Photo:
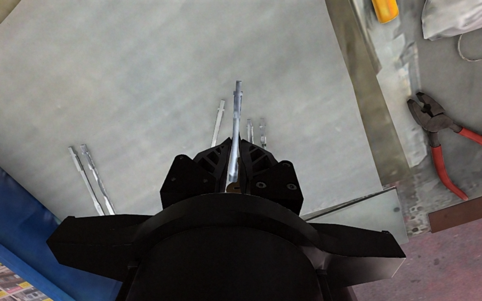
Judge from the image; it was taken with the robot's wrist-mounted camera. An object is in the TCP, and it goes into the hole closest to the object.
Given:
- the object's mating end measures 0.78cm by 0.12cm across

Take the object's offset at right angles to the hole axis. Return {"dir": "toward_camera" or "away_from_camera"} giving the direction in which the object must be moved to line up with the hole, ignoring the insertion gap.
{"dir": "toward_camera"}
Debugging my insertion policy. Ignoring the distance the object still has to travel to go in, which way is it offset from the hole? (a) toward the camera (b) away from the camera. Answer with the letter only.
b
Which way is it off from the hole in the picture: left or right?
Left
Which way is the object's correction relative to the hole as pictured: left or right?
Right
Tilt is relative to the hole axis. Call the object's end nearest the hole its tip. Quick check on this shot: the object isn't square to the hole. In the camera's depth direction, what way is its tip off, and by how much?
Away from the camera, 6°
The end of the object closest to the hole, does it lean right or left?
It leans left.
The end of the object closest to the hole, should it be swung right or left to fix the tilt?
It should be swung right.
